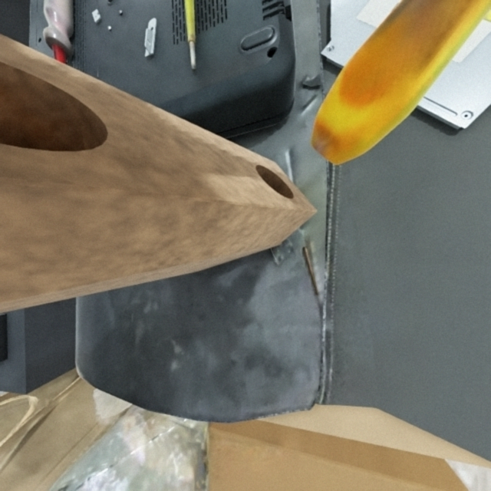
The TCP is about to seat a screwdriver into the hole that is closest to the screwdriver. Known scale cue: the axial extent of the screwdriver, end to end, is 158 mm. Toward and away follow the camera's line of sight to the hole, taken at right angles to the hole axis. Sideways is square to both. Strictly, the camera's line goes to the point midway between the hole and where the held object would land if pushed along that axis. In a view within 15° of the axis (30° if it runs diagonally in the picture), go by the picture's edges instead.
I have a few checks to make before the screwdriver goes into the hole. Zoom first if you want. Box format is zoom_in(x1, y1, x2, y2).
zoom_in(180, 40, 460, 320)
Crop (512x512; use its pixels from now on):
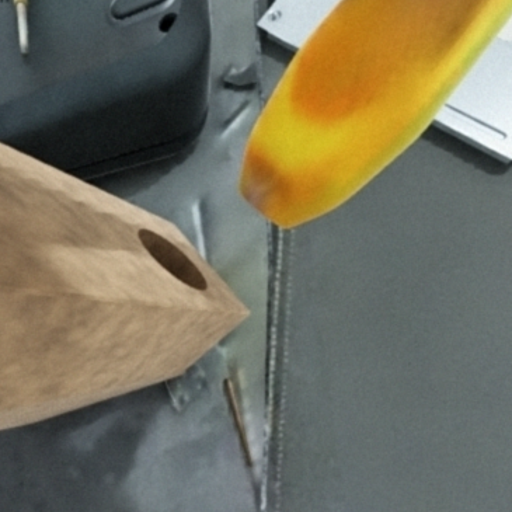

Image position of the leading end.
[261, 209]

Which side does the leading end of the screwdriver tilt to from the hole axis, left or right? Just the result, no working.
right

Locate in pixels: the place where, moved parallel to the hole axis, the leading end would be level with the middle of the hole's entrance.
[189, 289]

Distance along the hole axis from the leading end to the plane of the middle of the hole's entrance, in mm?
20 mm

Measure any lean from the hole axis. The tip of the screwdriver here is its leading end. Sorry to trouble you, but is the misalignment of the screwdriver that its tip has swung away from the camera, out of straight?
Yes

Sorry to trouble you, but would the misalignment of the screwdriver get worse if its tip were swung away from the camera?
Yes

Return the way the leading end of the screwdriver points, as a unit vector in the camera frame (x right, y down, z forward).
[-0.46, 0.55, 0.69]

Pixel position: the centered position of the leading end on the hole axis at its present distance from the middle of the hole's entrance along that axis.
[233, 183]

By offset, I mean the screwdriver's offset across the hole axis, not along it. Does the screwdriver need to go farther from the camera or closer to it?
Farther from the camera, by 10 mm.

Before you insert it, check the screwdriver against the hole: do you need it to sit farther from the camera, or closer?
Farther

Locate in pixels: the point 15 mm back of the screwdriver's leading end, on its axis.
[340, 115]

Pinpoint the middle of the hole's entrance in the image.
[174, 258]
